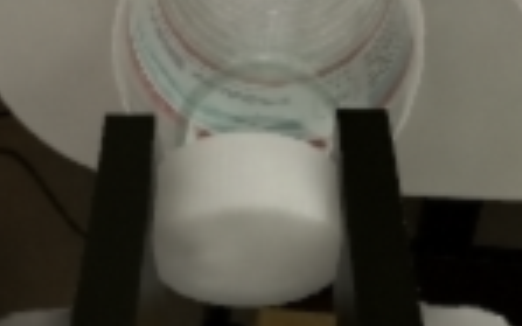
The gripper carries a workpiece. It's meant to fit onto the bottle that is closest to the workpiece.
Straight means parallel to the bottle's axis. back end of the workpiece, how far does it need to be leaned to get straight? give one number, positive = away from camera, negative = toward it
-20°
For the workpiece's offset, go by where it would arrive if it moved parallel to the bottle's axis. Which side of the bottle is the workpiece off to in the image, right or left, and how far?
Left, 1.6 mm
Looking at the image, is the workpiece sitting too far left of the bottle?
Yes
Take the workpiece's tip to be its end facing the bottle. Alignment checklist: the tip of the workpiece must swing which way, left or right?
right
